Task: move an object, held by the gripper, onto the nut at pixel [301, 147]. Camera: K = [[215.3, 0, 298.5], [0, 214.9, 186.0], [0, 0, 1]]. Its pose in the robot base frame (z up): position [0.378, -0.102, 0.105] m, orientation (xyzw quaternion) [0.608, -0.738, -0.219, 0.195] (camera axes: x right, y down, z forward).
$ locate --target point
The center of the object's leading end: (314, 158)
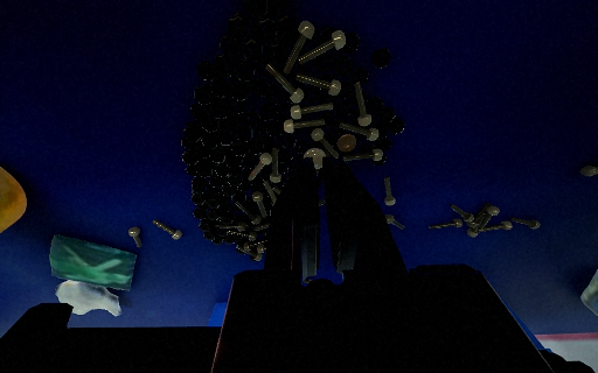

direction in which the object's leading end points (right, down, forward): [-0.02, -0.59, 0.81]
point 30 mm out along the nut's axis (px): (304, 176)
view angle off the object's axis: 29 degrees
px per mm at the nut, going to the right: 1.9
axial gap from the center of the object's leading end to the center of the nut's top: 8 mm
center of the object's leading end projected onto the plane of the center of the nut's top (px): (313, 151)

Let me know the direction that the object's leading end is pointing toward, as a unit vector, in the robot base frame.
[0.03, -0.01, -1.00]

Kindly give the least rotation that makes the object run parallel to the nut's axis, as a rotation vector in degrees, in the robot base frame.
[0, 2, 0]

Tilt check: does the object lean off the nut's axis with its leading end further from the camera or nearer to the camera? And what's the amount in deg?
Can't tell exactly from this view: probably between 6 degrees nearer and 22 degrees further. A closer look or another angle would help.

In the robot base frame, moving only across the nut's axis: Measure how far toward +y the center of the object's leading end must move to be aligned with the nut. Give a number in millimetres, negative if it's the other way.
6

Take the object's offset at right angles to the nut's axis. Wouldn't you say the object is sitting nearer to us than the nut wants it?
No

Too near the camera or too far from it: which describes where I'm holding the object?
Too far from it.

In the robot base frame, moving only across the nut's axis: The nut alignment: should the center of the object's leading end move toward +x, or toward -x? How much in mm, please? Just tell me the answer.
4 mm +x

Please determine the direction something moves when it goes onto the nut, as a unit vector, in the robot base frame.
[0.00, 0.00, -1.00]
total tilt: 2 degrees
